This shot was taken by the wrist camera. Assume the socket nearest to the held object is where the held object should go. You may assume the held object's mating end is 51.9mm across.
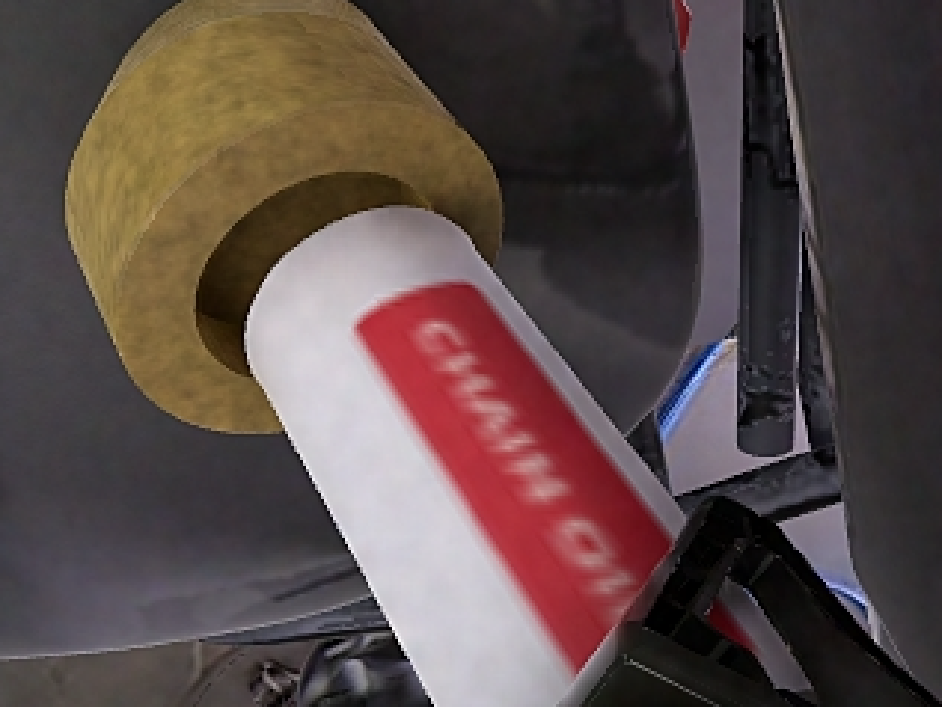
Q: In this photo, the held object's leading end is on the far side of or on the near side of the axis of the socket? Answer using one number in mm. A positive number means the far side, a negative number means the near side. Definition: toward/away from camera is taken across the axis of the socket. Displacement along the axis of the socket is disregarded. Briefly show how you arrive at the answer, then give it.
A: Leading end at (364, 309), socket at (324, 282)
Gap along the axis ≈ 3.5 mm
Pushed straight in, it lands at (357, 298)
Its miss has a component of 31.5 px to the far side
Scale that way ≈ 3.43 px/mm
Offset = 31.5 / 3.43 = 9.2 mm
=> 9.2

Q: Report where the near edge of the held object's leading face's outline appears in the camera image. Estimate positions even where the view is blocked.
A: (314, 231)

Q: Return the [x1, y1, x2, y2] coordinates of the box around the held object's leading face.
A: [242, 204, 475, 402]

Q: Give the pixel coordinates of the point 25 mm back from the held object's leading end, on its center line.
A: (417, 389)

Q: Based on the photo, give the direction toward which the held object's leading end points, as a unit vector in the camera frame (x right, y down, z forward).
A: [-0.49, -0.62, 0.61]

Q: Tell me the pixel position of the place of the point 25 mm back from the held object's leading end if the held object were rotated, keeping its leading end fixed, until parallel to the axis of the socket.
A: (417, 389)
